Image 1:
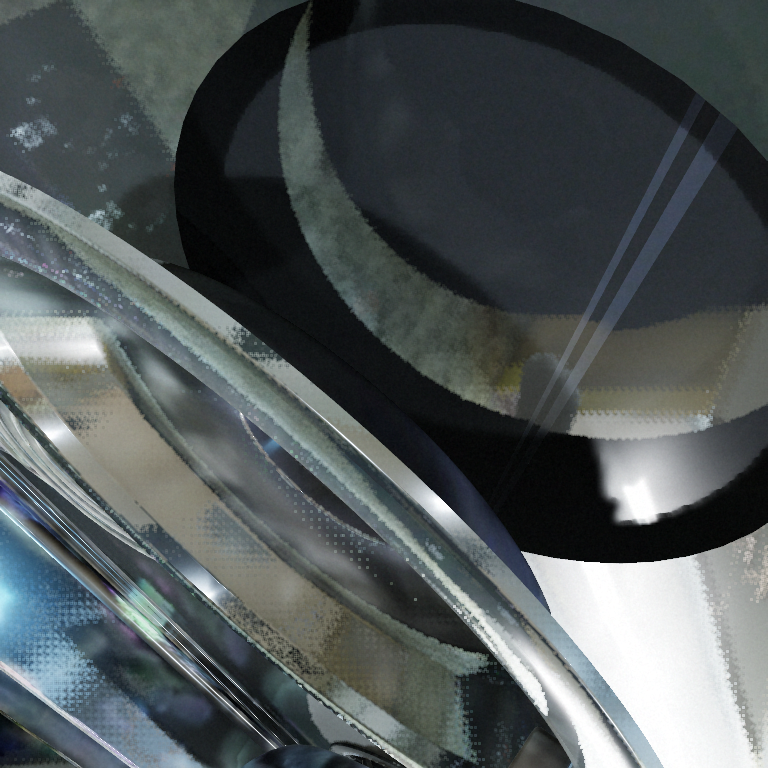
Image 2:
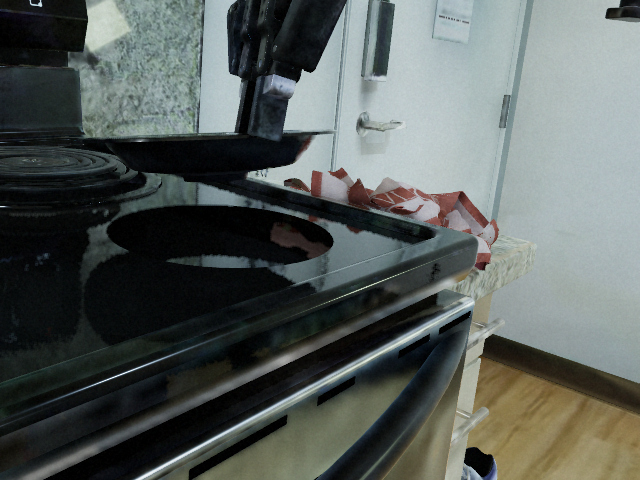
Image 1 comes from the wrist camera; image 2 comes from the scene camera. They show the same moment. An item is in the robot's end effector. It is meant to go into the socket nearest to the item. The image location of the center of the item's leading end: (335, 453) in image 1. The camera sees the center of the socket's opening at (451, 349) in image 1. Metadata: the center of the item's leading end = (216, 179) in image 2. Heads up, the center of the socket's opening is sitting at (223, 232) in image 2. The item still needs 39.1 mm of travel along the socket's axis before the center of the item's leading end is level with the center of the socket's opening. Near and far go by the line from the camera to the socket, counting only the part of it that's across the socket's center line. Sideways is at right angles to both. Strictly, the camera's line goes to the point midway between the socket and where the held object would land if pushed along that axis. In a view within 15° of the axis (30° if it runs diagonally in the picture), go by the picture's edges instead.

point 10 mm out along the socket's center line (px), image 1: (434, 375)
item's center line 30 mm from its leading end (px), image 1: (248, 552)
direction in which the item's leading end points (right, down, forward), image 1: [0.59, -0.66, 0.46]
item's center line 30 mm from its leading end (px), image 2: (213, 139)
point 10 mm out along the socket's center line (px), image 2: (223, 219)
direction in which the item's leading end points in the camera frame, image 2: [0.03, 0.98, 0.18]
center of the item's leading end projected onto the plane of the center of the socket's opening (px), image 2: (213, 228)
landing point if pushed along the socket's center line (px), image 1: (411, 346)

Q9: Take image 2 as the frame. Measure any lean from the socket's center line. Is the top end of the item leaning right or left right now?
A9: Left

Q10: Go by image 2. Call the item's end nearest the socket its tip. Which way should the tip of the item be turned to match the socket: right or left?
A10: Left

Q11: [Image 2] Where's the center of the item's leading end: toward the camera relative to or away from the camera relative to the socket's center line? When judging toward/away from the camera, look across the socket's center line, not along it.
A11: away

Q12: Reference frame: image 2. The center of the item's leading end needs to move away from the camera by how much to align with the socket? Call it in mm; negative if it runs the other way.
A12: -10

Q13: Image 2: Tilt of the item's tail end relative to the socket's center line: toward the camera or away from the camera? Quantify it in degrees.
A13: away, 6°

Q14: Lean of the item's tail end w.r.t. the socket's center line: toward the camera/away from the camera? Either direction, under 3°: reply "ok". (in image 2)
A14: away

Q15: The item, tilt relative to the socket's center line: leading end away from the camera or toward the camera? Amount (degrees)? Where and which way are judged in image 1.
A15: toward, 7°

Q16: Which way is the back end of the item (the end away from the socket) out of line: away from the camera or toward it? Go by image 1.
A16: Away from the camera

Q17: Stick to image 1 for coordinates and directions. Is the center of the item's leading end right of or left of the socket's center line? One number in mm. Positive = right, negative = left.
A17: -9

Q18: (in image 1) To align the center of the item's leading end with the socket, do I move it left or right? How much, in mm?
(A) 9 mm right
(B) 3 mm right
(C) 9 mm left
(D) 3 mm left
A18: A
